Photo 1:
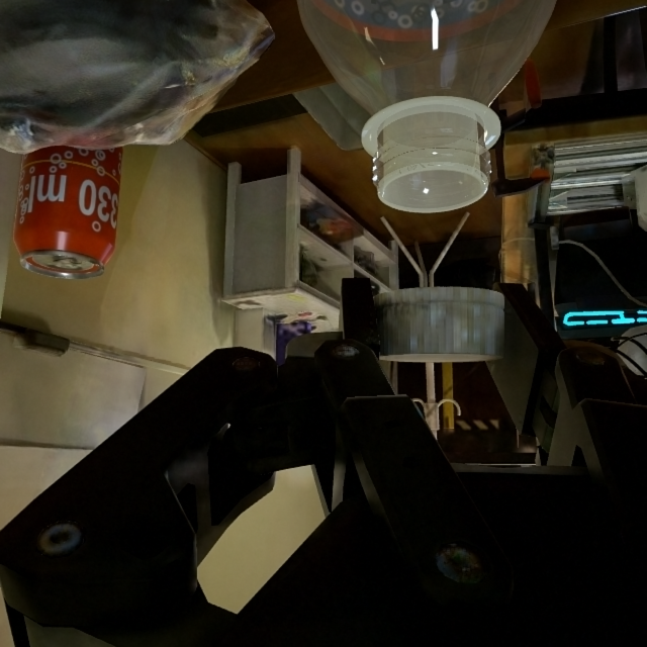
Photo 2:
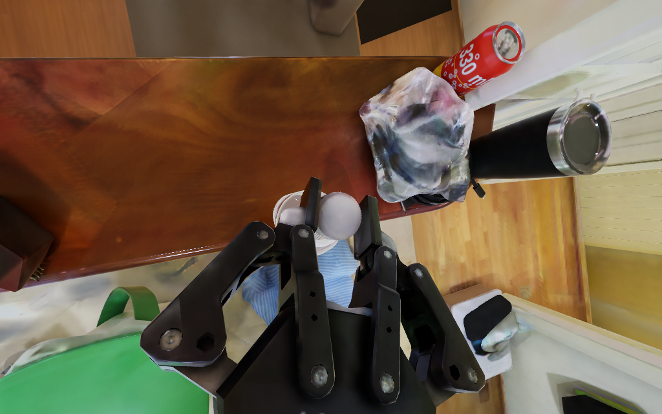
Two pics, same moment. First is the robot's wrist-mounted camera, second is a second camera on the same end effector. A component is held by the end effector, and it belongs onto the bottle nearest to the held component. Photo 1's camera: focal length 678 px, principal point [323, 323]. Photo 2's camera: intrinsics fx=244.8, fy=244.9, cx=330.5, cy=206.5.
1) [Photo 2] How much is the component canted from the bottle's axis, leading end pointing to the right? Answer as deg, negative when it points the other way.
-2

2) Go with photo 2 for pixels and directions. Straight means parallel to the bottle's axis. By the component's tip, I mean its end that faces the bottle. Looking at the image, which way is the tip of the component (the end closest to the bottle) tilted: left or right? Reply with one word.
left

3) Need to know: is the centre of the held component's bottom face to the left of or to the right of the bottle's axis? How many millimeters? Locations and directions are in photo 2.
right, 0.5 mm

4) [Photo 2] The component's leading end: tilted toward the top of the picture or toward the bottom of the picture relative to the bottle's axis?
down

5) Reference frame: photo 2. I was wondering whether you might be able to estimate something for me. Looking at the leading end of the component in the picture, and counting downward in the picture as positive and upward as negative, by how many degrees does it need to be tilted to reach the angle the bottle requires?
-6°

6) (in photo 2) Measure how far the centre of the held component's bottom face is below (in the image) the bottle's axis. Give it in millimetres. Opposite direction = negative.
-10.6
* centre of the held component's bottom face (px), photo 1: [437, 297]
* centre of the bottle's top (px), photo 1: [432, 192]
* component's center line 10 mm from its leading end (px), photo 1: [438, 339]
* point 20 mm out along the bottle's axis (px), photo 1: [434, 275]
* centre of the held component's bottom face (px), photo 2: [332, 216]
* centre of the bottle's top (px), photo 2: [323, 229]
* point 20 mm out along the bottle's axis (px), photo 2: [330, 232]
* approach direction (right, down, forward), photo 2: [-0.26, -0.02, 0.97]
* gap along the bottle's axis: 22.1 mm
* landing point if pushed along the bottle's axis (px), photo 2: [324, 215]
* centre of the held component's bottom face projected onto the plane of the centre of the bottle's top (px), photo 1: [434, 209]

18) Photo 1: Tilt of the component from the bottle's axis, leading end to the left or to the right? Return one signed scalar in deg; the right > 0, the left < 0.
1
